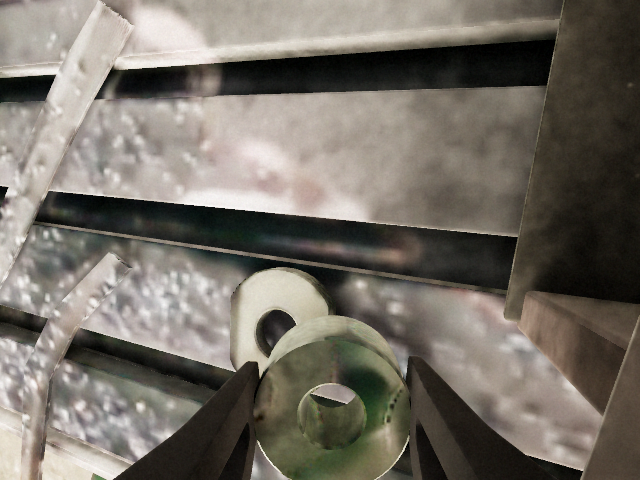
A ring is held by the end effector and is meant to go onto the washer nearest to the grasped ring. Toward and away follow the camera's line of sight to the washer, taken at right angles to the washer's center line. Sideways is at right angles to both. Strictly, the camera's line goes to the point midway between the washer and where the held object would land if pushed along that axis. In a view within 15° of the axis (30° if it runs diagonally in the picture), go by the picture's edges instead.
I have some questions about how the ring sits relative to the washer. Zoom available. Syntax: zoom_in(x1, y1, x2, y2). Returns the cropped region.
zoom_in(110, 90, 500, 480)
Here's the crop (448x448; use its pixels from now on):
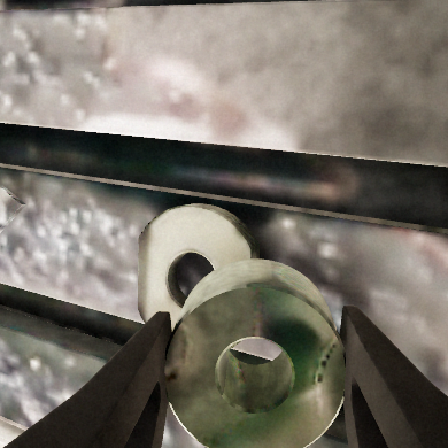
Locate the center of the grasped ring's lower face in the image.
(255, 333)
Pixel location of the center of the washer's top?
(191, 280)
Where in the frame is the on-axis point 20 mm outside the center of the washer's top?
(154, 297)
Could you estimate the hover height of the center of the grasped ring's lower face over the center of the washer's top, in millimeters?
12.0 mm
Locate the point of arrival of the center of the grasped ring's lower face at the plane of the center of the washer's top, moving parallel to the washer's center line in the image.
(270, 320)
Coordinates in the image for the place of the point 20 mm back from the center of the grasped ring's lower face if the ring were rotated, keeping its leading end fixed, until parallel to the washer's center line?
(222, 363)
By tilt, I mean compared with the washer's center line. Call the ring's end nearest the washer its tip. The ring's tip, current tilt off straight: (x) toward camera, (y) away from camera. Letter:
y
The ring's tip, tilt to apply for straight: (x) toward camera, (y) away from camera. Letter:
x
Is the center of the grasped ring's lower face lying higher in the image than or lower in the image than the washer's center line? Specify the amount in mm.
Lower, 21.7 mm
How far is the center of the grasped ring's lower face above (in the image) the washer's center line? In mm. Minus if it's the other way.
-21.7
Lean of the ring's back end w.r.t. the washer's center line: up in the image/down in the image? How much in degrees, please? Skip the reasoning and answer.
Down, 15 degrees
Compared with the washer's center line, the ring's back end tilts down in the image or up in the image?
Down
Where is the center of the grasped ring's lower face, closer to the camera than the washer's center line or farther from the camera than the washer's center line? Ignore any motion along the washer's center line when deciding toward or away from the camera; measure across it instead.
Closer
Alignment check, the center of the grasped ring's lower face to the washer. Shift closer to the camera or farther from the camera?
Farther
